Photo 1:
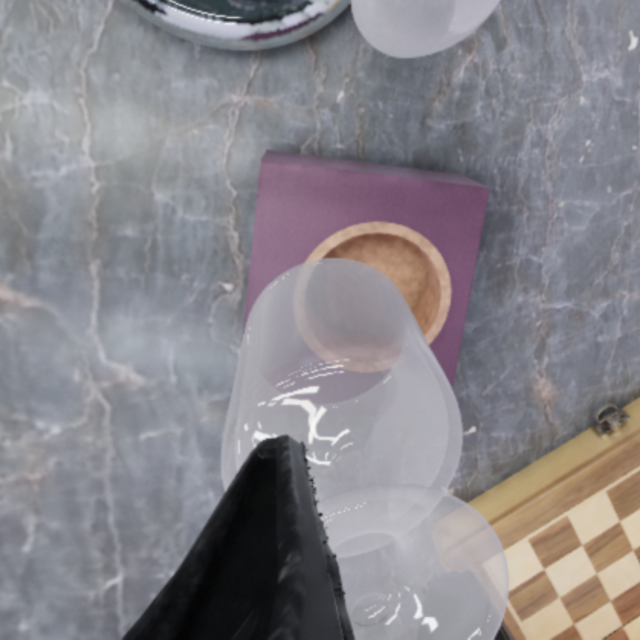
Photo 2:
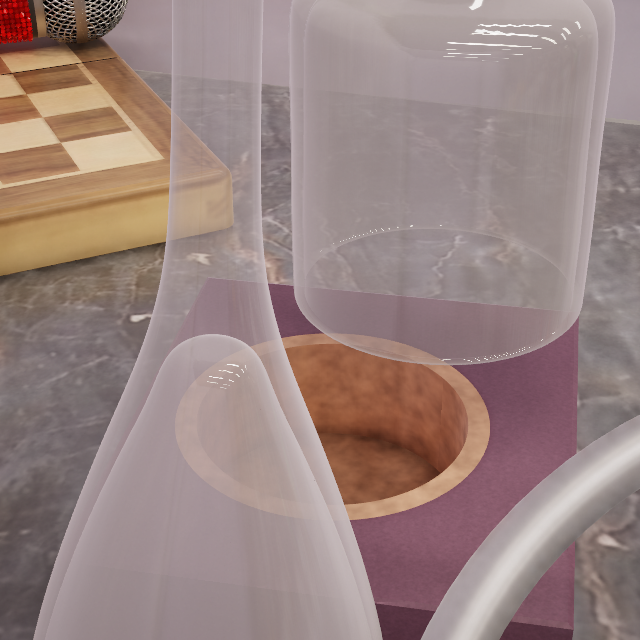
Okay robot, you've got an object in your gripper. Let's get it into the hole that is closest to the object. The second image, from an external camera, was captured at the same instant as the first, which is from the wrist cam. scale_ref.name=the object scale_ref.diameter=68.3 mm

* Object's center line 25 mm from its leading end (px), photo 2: (441, 193)
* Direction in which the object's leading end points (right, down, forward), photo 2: [0.00, 0.86, 0.51]
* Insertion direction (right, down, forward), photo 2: [0.00, 0.85, 0.52]
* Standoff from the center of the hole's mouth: 40.1 mm
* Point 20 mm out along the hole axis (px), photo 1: (381, 316)
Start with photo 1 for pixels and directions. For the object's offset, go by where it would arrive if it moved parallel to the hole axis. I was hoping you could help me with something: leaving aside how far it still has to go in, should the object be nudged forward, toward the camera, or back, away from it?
back
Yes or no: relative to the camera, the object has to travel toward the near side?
No
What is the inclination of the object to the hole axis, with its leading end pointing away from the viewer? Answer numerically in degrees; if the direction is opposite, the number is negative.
-1
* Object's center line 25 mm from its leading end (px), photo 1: (335, 368)
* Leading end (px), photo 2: (437, 289)
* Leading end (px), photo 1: (330, 335)
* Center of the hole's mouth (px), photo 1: (374, 299)
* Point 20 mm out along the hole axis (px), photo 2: (332, 351)
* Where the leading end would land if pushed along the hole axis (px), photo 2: (429, 426)
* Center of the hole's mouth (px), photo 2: (332, 416)
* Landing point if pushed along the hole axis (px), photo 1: (325, 297)
